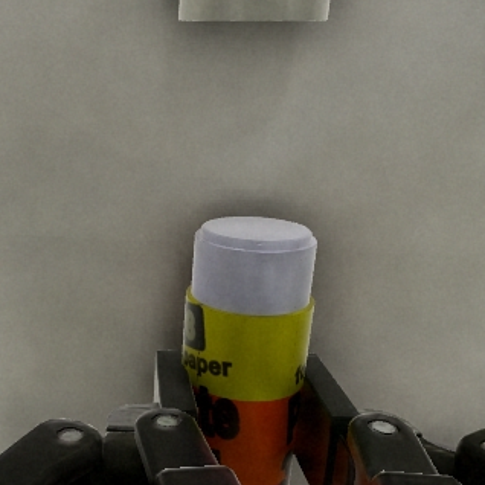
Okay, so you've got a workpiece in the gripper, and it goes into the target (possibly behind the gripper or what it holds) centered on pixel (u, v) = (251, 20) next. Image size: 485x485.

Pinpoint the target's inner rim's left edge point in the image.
(183, 20)
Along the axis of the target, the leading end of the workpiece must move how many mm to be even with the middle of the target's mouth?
42 mm
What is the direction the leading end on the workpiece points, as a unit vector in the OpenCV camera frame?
[0.01, -0.93, -0.37]
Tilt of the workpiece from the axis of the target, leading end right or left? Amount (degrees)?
0°
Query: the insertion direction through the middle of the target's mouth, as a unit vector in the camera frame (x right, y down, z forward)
[0.00, -0.90, -0.43]
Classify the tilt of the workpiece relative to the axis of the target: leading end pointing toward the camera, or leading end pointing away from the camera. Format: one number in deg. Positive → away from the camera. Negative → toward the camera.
4
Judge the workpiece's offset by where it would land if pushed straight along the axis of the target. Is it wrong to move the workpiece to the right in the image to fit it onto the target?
Yes
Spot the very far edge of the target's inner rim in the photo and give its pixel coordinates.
(252, 19)
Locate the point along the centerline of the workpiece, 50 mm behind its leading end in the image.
(236, 422)
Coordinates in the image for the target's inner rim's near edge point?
(249, 21)
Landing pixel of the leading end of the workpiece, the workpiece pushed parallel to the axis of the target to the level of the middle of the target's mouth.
(277, 20)
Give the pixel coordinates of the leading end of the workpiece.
(256, 227)
